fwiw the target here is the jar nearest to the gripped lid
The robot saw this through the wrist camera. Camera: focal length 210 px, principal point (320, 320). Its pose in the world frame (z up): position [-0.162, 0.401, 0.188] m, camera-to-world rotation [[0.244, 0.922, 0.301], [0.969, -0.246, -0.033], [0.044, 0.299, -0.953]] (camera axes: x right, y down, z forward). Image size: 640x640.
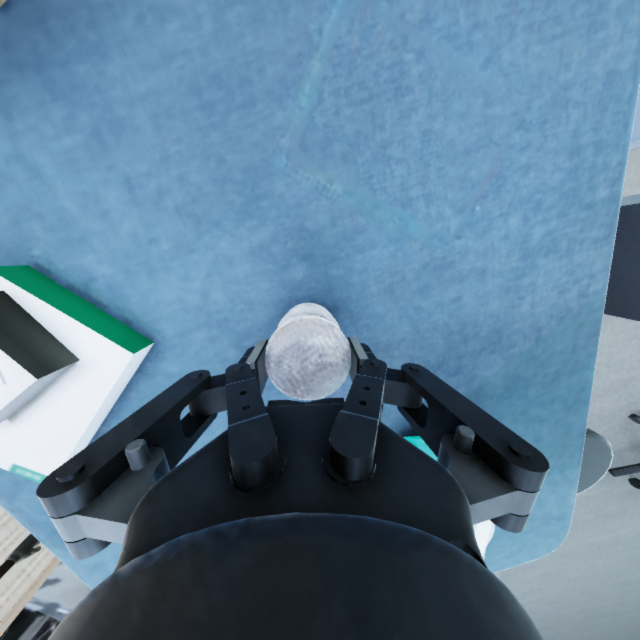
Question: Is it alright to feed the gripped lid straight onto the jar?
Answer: No. Swing the gripped lid's tail end 8° away from the camera, pivoting on its leading end. Then guide it straight on.
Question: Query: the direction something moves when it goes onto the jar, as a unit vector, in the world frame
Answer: [0.00, 0.00, -1.00]
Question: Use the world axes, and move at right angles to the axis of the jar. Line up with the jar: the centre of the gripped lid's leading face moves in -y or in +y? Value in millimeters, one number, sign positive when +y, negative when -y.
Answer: -0.1
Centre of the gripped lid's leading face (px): (308, 354)
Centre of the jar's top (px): (308, 342)
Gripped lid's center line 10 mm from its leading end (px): (308, 359)
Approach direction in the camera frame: [-0.04, -0.30, 0.95]
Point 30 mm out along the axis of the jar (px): (308, 360)
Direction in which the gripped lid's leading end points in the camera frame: [-0.04, -0.17, 0.98]
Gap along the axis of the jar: 21.4 mm
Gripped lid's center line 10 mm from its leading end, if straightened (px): (308, 361)
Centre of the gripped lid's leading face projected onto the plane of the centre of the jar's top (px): (308, 342)
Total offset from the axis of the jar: 0.2 mm
